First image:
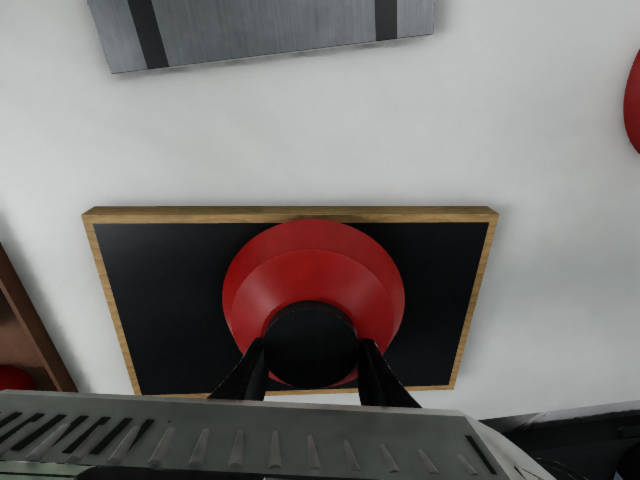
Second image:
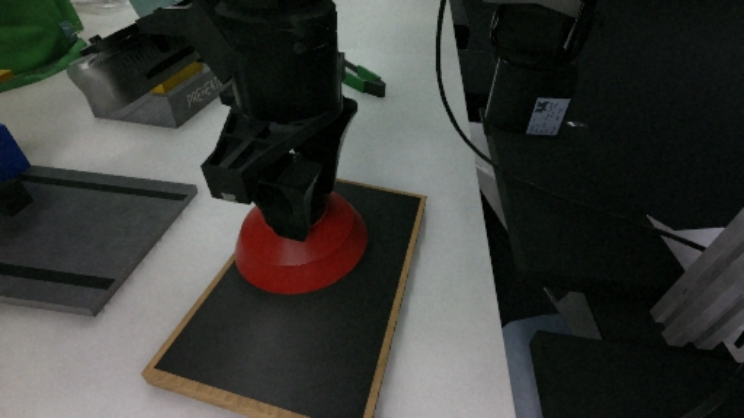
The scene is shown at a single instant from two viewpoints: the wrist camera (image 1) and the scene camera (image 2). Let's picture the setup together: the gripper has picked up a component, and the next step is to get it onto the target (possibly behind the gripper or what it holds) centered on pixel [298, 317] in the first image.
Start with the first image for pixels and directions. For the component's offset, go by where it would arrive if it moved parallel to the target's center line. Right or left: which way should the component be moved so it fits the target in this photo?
left
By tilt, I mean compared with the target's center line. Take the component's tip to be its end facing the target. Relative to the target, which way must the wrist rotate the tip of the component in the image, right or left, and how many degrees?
Left, 4 degrees
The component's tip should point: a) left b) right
a
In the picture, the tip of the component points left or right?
right
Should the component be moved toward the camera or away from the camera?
away from the camera
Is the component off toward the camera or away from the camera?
toward the camera
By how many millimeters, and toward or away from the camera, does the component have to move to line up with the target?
18.0 mm away from the camera.
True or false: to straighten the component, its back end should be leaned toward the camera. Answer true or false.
false
